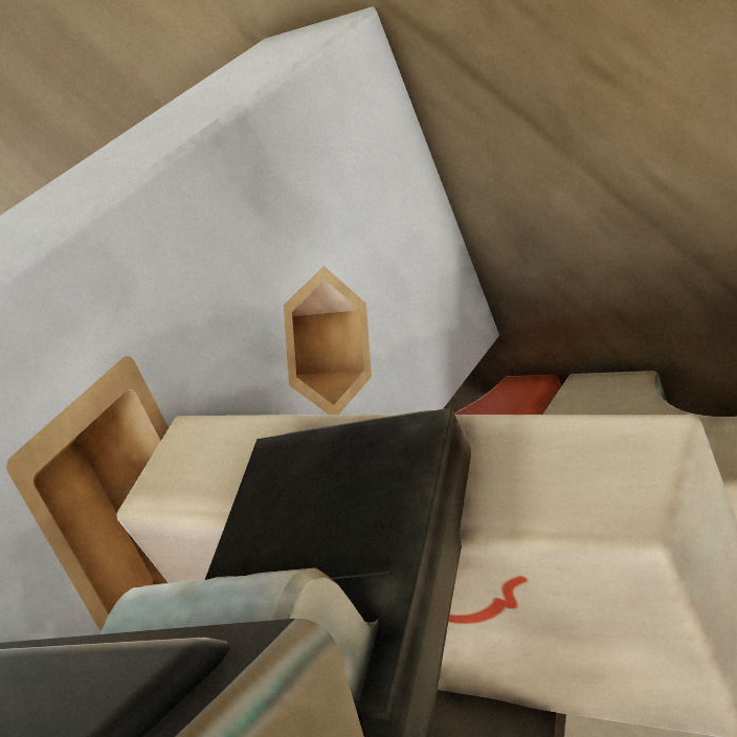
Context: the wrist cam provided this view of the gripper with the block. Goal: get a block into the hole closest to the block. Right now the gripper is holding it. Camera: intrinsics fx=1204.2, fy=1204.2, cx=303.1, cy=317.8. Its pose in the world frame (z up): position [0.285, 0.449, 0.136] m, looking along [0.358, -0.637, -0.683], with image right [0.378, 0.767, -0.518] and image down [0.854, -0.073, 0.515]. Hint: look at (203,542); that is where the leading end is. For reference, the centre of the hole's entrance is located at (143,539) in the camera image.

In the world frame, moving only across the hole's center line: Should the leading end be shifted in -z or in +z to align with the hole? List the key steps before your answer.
Move down in the image ≈ 0.1 mm, along [0.75, 0.00, 0.67]
Move away from the camera ≈ -6.4 mm, along [0.67, 0.00, -0.75]
z: 0.1 × 0.67 + -6.4 × -0.75 = 4.9 mm
Final answer: +z
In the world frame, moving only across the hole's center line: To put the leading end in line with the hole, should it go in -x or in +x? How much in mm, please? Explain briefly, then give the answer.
Move down in the image ≈ 0.1 mm, along [0.75, 0.00, 0.67]
Move away from the camera ≈ -6.4 mm, along [0.67, 0.00, -0.75]
x: 0.1 × 0.75 + -6.4 × 0.67 = -4.2 mm
Final answer: -x, 4.2 mm
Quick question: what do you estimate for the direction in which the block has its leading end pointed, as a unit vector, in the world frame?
[-0.06, -1.00, 0.06]
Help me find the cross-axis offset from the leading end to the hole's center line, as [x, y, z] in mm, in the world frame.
[-4.2, 0.0, 4.9]
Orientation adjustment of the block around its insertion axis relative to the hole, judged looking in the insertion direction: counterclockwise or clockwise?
clockwise
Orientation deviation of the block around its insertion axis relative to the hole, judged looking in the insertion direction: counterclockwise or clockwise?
counterclockwise
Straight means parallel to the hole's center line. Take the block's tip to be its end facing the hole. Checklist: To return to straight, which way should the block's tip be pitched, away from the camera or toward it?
The tip should be pitched 5° away from the camera.
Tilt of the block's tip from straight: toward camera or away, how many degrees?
Toward, 5°
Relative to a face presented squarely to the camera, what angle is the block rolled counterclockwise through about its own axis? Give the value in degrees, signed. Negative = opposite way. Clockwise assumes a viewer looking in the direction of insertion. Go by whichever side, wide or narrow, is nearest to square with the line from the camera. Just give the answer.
-35
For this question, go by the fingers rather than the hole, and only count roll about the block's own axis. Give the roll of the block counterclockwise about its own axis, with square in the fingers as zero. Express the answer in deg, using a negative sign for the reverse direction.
3
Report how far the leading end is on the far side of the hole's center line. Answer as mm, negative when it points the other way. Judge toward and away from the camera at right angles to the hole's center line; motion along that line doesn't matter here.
6.4
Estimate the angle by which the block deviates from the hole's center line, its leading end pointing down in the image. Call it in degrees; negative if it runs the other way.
0
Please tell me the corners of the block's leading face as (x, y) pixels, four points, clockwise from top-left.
(174,412), (281,564), (231,666), (110,516)
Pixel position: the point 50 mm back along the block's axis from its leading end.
(613,573)
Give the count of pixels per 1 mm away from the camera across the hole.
6.4
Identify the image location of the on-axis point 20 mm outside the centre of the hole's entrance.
(273,547)
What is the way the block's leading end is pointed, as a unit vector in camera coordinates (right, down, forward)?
[-0.82, 0.05, 0.57]
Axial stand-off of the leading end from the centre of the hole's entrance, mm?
3.5 mm
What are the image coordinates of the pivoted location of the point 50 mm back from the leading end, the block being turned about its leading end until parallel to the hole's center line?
(594,567)
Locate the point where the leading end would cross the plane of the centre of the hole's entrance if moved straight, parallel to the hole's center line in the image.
(182,541)
